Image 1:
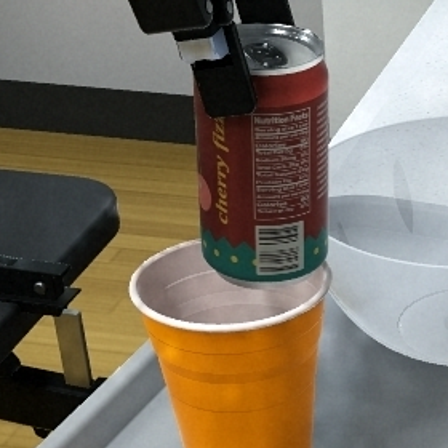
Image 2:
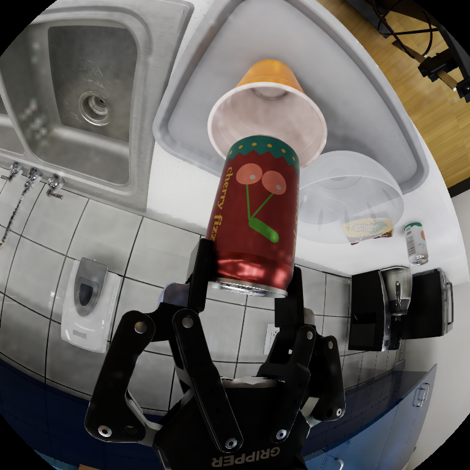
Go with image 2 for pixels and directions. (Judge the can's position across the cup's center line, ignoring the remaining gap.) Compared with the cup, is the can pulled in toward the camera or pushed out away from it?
Pushed out
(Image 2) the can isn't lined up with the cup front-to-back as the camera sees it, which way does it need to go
forward, toward the camera
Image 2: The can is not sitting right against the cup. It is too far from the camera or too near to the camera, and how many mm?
Too far from the camera, by 16 mm.
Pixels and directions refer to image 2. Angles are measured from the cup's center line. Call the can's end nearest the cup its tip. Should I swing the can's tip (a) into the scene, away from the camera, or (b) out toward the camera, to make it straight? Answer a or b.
a
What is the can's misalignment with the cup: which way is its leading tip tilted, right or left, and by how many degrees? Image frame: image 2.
Right, 2.0 degrees
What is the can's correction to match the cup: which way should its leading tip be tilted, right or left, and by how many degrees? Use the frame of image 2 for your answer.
Left, 2.0 degrees
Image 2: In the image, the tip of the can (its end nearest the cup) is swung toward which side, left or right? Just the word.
right
